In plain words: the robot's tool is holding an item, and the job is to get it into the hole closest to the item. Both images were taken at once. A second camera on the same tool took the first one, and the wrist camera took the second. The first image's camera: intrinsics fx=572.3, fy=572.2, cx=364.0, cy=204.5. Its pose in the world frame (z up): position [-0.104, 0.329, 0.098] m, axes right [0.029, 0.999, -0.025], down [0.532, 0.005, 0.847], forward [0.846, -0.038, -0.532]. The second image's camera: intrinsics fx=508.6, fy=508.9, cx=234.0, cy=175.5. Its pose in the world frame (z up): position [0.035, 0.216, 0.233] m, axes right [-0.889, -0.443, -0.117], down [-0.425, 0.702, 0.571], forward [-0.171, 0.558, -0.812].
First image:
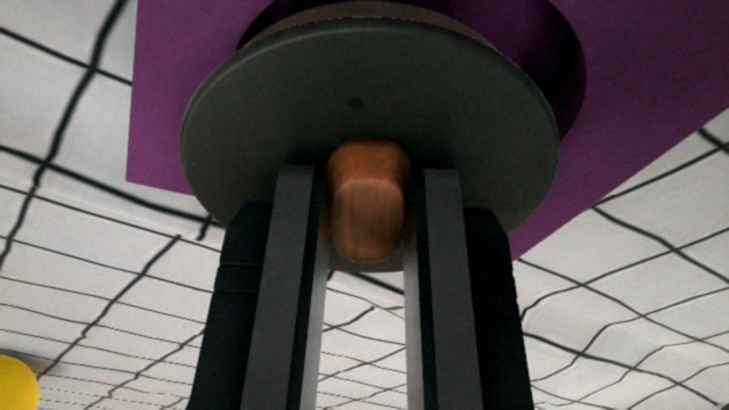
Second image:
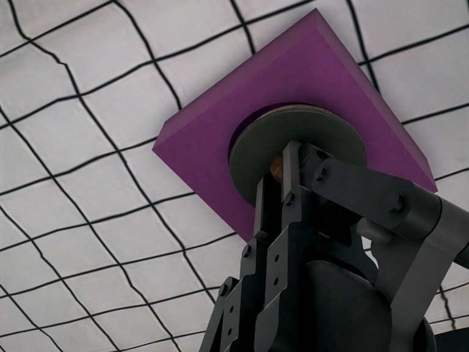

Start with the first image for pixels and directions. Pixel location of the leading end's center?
(369, 129)

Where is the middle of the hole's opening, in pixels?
(403, 112)

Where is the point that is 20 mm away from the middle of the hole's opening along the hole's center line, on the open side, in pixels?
(405, 208)

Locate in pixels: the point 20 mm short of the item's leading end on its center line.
(367, 223)

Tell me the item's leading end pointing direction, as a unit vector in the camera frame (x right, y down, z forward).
[0.02, -0.80, 0.60]

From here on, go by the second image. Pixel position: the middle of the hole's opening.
(291, 160)

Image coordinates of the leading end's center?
(296, 153)

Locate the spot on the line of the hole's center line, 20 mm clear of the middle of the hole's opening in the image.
(290, 185)

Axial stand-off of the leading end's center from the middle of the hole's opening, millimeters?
3.3 mm

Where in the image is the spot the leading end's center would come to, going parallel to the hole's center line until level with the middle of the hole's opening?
(296, 150)

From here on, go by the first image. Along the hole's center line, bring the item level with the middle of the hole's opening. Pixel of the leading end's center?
(369, 115)

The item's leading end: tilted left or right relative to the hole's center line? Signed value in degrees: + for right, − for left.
-1

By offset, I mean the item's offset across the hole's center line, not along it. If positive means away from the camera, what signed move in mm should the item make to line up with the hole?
-0.9 mm

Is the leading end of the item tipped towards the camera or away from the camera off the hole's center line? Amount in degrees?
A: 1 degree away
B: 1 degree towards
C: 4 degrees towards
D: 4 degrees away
D

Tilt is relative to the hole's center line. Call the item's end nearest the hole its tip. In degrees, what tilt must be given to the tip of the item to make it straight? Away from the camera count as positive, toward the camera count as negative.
-4°

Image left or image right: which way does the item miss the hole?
Image left

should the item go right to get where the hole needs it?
yes

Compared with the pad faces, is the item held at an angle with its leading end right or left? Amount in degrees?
left, 1 degree
